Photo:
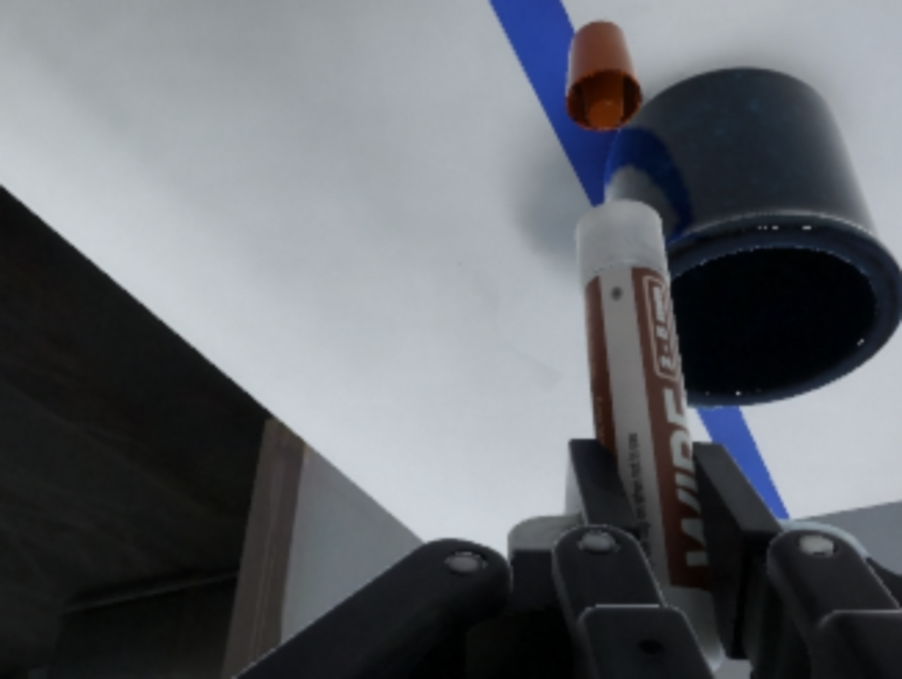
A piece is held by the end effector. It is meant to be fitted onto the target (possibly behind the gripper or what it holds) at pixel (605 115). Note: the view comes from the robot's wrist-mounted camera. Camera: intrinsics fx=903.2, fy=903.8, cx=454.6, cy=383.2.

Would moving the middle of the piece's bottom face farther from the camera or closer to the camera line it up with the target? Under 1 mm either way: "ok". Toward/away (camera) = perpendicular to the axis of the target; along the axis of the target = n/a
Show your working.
Leading end at (617, 228), target at (605, 115)
Gap along the axis ≈ 43.0 mm
Pushed straight on, it lands at (604, 99)
Its miss has a component of 16.2 px closer to the camera
Scale that way ≈ 3.37 px/mm
Offset = 16.2 / 3.37 = 4.8 mm
Final answer: Farther
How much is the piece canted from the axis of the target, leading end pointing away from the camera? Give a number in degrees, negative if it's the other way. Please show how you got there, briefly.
Leading end at (617, 228)
50 mm back along its center line: (642, 436)
If it were straight, that would be at (637, 426)
The difference has a component of 11.5 px farther from the camera
At about 2.9 px/mm, that's 11.5 / 2.9 = 4.0 mm
Its tail end leans asin(4.0 / 50) = 5° that way, so its leading end points closer to the camera
Final answer: -5
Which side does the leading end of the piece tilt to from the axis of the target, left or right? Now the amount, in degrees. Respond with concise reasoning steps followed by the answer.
Leading end at (617, 228)
50 mm back along its center line: (642, 436)
If it were straight, that would be at (637, 426)
The difference has a component of 3.8 px right
At about 5.58 px/mm, that's 3.8 / 5.58 = 0.7 mm
Its tail end leans asin(0.7 / 50) = 1° that way, so its leading end points left
Final answer: 1° left
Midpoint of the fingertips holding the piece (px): (640, 492)
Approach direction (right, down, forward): [0.03, -0.82, 0.58]
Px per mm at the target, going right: 4.2
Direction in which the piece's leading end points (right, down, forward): [0.00, -0.86, 0.51]
